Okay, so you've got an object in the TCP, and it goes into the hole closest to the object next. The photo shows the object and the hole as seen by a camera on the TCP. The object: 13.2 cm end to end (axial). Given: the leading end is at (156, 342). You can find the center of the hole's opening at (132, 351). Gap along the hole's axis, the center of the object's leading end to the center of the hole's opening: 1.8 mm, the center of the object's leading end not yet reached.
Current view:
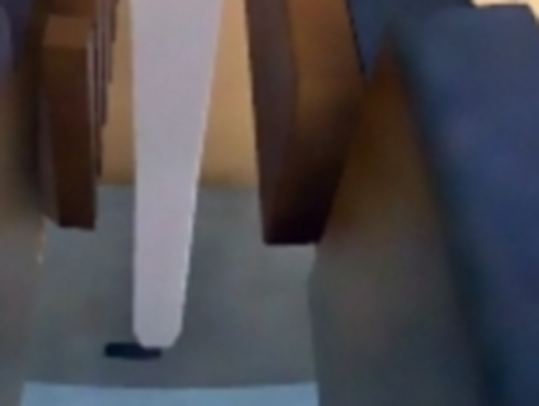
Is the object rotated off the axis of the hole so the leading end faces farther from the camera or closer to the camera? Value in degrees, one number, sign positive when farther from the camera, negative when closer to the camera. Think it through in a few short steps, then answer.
Leading end at (156, 342)
30 mm back along its center line: (167, 169)
If it were straight, that would be at (167, 172)
The difference has a component of 3.0 px farther from the camera
At about 5.75 px/mm, that's 3.0 / 5.75 = 0.5 mm
Its tail end leans asin(0.5 / 30) = 1° that way, so its leading end points closer to the camera
So: -1
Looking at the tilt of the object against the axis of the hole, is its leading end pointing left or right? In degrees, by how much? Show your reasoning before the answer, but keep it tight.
Leading end at (156, 342)
30 mm back along its center line: (167, 169)
If it were straight, that would be at (167, 172)
The difference has a component of 0.4 px right
At about 9.78 px/mm, that's 0.4 / 9.78 = 0.0 mm
Its tail end leans asin(0.0 / 30) = 0° that way
So: 0°
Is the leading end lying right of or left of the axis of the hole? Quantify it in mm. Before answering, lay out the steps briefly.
Leading end at (156, 342), hole at (132, 351)
Gap along the axis ≈ 1.8 mm
Pushed straight in, it lands at (155, 350)
Its miss has a component of 23.1 px right
Scale that way ≈ 8.34 px/mm
Offset = 23.1 / 8.34 = 2.8 mm
So: 2.8 mm right
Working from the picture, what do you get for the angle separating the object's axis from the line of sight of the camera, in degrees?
39
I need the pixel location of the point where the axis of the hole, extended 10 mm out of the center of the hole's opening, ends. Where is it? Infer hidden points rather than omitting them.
(134, 303)
